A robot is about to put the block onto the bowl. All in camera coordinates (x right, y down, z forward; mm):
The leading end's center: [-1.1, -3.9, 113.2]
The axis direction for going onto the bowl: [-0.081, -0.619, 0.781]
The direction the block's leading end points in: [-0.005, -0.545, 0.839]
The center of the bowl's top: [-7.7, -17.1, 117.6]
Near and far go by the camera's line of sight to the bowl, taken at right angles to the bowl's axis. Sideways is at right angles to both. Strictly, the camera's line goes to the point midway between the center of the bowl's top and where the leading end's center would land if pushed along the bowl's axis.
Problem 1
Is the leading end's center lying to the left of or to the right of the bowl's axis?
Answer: right
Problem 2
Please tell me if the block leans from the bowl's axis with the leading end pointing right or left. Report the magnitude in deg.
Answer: right, 4 degrees
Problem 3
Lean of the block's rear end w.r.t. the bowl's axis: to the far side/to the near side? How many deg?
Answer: near side, 6 degrees
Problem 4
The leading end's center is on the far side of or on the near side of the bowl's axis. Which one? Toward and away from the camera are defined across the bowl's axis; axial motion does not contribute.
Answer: far side
